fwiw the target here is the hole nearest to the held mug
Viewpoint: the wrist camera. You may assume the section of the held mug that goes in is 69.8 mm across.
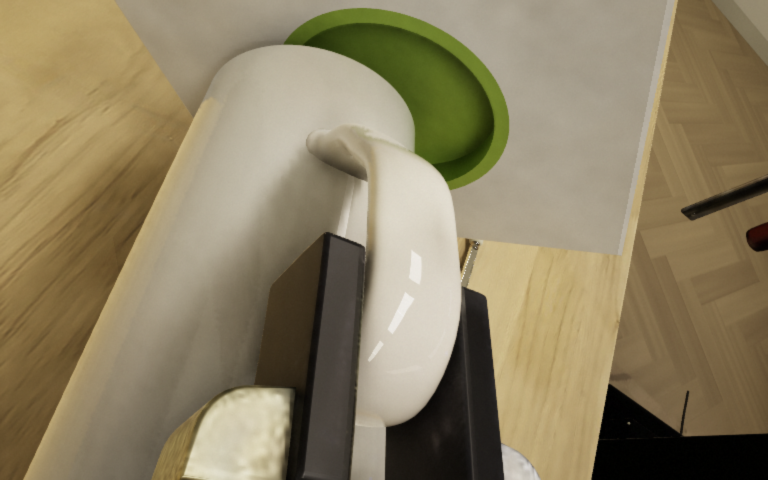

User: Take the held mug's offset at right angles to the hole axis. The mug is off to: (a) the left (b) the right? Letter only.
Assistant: a
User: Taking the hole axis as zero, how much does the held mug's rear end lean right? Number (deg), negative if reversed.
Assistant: +10
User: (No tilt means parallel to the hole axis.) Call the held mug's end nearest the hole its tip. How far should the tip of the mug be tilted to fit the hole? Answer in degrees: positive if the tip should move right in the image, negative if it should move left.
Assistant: +10°
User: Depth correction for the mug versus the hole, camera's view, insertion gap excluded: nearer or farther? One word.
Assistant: nearer
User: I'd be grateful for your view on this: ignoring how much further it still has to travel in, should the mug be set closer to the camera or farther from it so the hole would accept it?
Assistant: closer
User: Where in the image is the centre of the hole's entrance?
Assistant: (387, 116)
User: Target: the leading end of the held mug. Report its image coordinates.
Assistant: (313, 122)
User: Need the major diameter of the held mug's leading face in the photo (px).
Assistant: 208 px
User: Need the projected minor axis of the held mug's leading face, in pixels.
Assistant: 133 px
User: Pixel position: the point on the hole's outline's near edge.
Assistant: (429, 39)
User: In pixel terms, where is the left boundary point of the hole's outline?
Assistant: (289, 68)
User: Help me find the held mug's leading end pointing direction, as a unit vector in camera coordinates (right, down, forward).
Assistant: [0.12, -0.87, 0.48]
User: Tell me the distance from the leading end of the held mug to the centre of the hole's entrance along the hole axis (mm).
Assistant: 8.4 mm
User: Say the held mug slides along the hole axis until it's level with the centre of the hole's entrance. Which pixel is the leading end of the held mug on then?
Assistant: (322, 105)
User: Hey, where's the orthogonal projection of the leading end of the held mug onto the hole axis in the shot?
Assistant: (380, 134)
